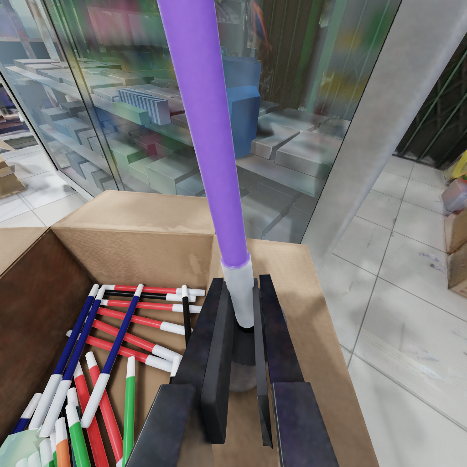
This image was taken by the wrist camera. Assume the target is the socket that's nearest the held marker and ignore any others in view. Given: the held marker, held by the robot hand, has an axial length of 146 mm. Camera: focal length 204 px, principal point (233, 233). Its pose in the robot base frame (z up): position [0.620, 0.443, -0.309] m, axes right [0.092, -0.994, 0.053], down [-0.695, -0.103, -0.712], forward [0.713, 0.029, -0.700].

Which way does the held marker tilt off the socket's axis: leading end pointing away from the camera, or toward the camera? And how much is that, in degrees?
toward, 1 degree
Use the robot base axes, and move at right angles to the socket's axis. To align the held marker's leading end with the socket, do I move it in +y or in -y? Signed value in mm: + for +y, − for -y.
-0.5
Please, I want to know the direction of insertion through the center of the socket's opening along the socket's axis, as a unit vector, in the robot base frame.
[0.00, 0.00, -1.00]
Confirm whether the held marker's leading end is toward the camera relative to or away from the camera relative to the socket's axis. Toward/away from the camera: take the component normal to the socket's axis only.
toward
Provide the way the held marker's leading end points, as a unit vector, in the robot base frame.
[-0.06, -0.20, -0.98]
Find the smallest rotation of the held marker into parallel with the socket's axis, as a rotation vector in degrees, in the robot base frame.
[11, -4, 0]
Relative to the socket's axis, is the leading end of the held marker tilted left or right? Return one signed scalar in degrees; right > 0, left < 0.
12
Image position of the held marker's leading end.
(247, 320)
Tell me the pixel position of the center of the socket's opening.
(248, 319)
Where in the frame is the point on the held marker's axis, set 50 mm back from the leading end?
(230, 232)
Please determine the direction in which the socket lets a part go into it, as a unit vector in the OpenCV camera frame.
[-0.05, 0.71, 0.70]
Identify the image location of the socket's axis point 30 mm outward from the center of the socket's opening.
(257, 283)
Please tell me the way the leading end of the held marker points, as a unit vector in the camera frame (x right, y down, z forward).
[0.14, 0.76, 0.63]
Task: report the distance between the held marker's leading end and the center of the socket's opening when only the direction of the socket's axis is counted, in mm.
1.1 mm
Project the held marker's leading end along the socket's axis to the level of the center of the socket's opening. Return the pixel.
(247, 321)
